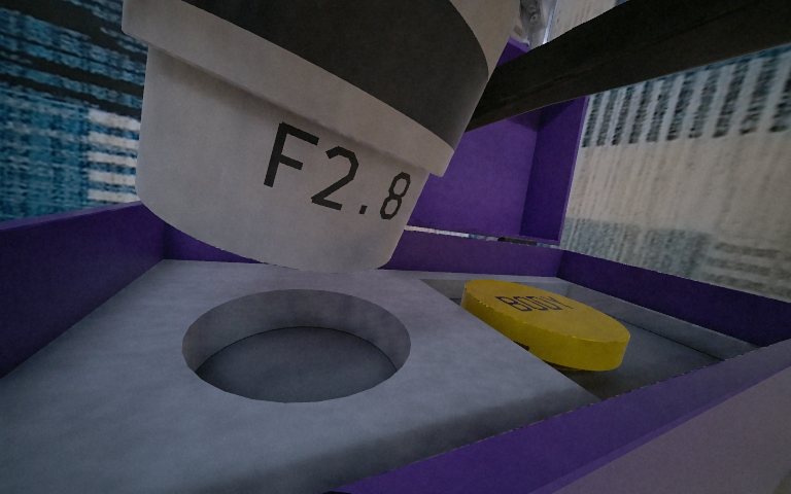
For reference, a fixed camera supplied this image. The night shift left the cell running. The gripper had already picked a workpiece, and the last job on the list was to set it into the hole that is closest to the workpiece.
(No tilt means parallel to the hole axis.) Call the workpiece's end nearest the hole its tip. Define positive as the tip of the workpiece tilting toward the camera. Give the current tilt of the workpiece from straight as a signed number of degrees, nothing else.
-13

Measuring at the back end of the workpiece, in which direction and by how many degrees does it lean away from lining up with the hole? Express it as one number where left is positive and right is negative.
-10°

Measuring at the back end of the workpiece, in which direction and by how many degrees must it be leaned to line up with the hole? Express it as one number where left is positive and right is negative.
+10°

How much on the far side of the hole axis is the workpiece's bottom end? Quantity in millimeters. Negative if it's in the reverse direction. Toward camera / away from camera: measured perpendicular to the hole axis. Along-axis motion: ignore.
-9.7

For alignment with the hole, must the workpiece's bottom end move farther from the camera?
Yes
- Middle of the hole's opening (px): (311, 325)
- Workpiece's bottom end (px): (289, 212)
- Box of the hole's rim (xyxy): [181, 289, 411, 403]
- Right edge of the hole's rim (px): (405, 327)
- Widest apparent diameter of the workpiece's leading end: 266 px
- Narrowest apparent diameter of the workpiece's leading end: 85 px
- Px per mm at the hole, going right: 3.7
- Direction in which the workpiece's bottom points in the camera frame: [-0.40, 0.86, 0.31]
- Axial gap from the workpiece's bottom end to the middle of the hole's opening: 32.2 mm
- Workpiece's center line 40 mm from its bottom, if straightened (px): (310, 10)
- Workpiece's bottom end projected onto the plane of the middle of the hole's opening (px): (276, 345)
